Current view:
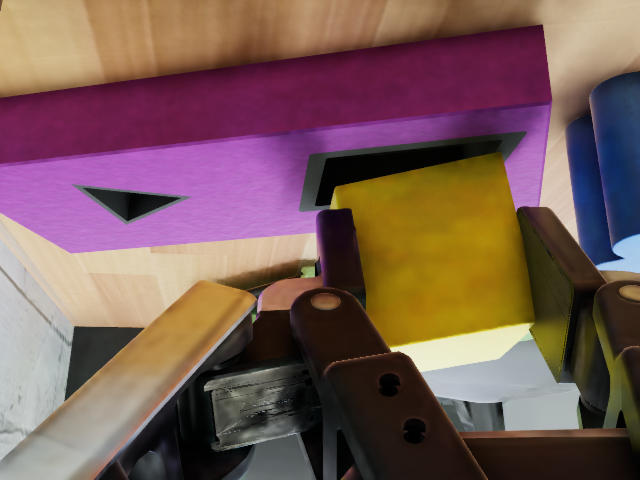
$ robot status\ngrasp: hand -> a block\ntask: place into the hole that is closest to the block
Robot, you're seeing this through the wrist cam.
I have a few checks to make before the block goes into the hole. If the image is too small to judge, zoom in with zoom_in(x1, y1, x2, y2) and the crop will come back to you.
zoom_in(270, 100, 610, 440)
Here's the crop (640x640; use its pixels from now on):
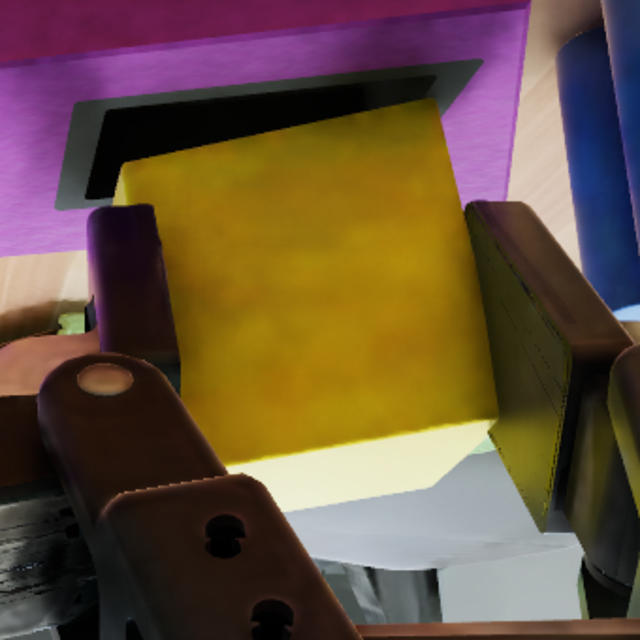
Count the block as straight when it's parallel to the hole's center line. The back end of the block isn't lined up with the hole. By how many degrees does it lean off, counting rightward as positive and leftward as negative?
+7°
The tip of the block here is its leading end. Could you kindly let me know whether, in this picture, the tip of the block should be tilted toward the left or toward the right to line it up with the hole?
The tip should be tilted toward the right.
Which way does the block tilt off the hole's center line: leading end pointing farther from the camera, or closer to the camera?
Farther
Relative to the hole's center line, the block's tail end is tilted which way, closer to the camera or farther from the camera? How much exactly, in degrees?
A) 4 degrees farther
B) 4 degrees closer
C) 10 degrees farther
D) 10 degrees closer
B
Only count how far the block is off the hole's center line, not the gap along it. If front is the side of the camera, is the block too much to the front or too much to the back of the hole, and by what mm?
Too much to the back, 4 mm.
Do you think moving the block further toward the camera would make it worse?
No
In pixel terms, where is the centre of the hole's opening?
(244, 143)
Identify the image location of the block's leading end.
(253, 184)
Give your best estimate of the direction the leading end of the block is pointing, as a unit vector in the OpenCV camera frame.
[-0.12, -0.91, 0.40]
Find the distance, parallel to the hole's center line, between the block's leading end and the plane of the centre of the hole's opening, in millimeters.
4 mm
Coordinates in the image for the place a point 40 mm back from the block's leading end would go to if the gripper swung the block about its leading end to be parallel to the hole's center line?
(267, 486)
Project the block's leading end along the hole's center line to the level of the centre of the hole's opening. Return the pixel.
(251, 154)
